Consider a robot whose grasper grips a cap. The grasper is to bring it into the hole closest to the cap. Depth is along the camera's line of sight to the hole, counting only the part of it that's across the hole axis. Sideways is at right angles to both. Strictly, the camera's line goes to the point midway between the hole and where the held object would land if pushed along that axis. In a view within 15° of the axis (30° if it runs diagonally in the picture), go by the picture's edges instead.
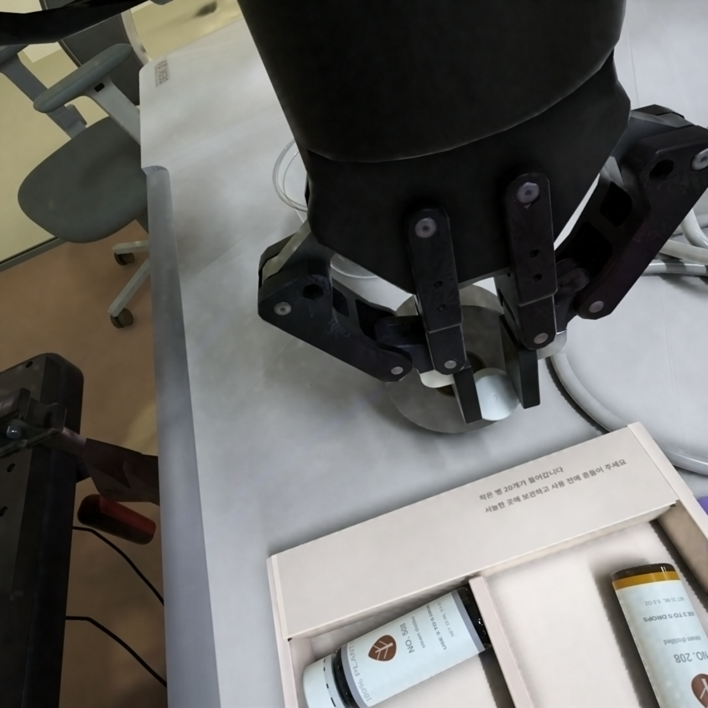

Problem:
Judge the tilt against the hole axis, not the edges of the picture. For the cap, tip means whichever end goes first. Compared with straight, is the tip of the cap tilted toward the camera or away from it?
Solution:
The tip is tilted 14° away from the camera.
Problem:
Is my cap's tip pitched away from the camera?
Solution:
Yes.
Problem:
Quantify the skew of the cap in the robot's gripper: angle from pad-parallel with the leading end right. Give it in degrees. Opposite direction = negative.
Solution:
1
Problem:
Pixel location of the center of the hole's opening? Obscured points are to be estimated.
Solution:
(458, 374)
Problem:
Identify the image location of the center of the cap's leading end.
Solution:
(489, 390)
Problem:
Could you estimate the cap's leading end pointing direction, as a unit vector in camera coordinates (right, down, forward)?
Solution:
[0.08, -0.24, 0.97]
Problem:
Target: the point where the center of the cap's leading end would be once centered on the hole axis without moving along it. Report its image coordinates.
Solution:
(464, 391)
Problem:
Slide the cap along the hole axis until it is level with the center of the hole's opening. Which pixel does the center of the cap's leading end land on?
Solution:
(482, 374)
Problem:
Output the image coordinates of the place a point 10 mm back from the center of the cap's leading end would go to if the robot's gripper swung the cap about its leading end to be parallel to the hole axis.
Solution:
(494, 403)
